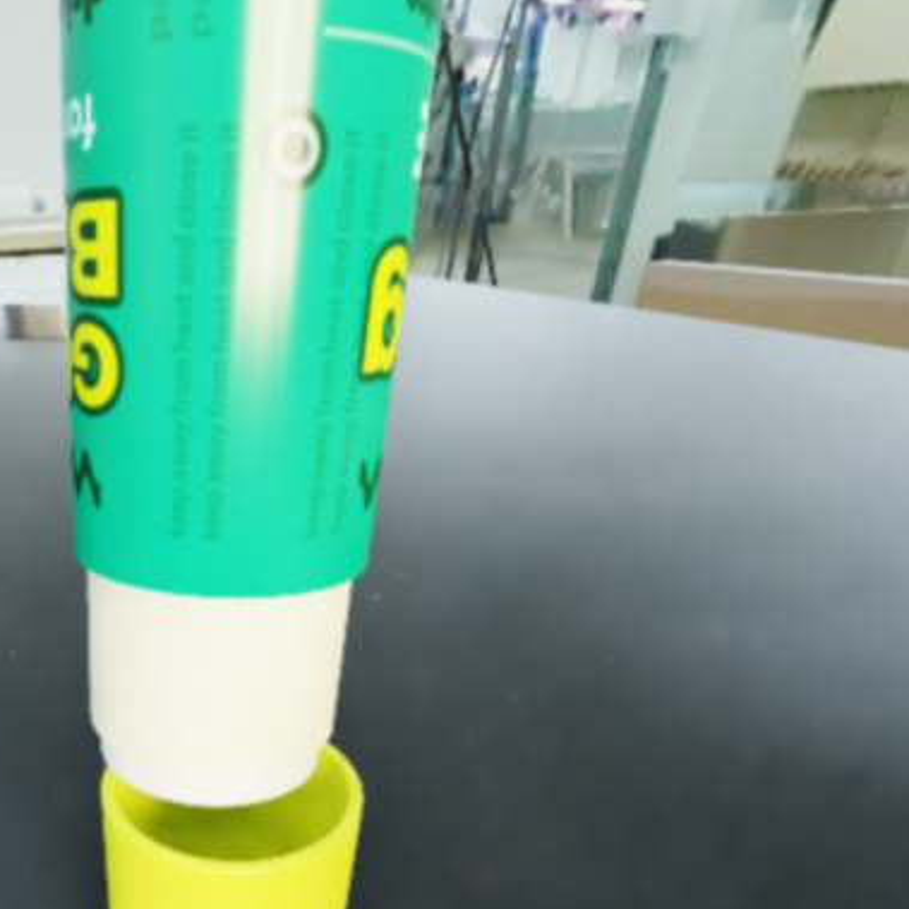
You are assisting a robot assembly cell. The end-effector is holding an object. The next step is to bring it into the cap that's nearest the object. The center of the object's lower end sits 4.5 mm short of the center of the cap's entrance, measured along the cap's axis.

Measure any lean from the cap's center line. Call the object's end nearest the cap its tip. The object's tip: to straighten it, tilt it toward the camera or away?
Away, by 6°.
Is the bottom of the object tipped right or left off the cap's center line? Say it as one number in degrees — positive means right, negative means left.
-1
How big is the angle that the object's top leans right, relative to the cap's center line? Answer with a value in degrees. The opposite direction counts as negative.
+1
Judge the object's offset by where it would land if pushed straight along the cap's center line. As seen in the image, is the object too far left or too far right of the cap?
Too far left
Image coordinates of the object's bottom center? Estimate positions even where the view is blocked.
[209, 751]
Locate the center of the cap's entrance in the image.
[231, 782]
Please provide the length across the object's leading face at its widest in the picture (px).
216 px
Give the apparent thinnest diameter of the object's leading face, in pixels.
105 px
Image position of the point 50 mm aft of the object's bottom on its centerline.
[235, 253]
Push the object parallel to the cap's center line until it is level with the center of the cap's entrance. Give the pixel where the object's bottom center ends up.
[208, 783]
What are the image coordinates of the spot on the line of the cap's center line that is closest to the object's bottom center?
[232, 751]
